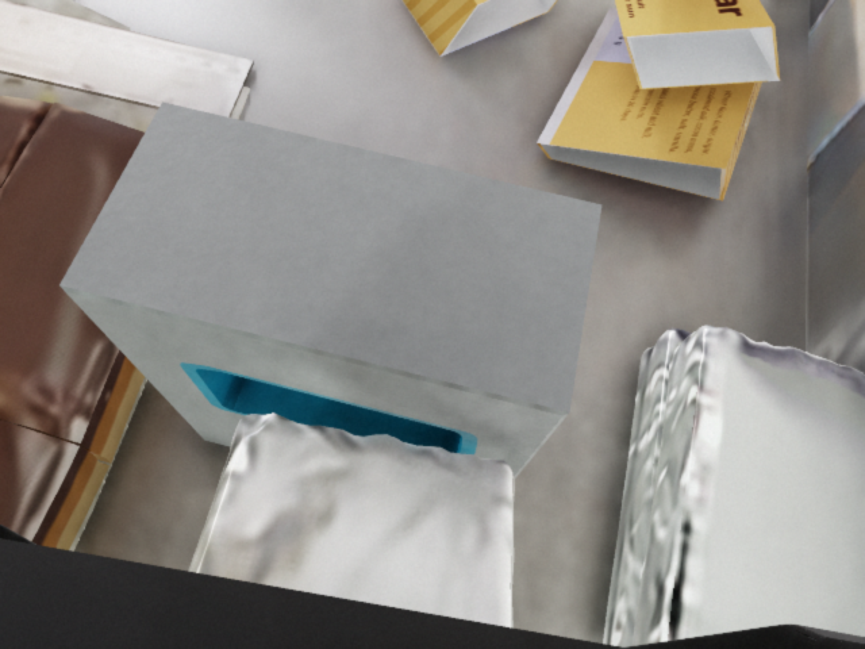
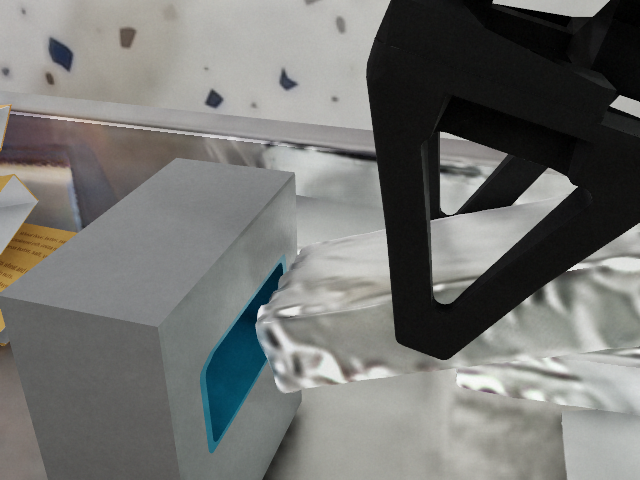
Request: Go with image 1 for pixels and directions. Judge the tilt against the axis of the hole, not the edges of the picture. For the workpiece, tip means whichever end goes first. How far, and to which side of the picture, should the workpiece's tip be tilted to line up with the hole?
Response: 4° to the right
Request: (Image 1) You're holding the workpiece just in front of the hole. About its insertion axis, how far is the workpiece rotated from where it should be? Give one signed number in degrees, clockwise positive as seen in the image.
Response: +6°
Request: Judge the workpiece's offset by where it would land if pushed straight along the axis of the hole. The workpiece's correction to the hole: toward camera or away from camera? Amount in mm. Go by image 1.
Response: Away from camera, 6.6 mm.
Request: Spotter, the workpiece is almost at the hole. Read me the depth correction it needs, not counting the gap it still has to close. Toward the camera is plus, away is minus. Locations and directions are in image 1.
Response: -6.6 mm
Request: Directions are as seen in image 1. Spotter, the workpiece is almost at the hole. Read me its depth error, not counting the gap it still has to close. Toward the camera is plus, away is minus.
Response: +6.6 mm
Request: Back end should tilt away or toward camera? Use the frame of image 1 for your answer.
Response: away
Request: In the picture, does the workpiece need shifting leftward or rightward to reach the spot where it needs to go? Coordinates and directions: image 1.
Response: It needs shifting leftward.
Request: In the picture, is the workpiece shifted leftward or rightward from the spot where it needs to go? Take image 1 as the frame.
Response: It's shifted rightward.
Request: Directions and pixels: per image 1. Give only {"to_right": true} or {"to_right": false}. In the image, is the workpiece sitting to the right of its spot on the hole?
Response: {"to_right": true}
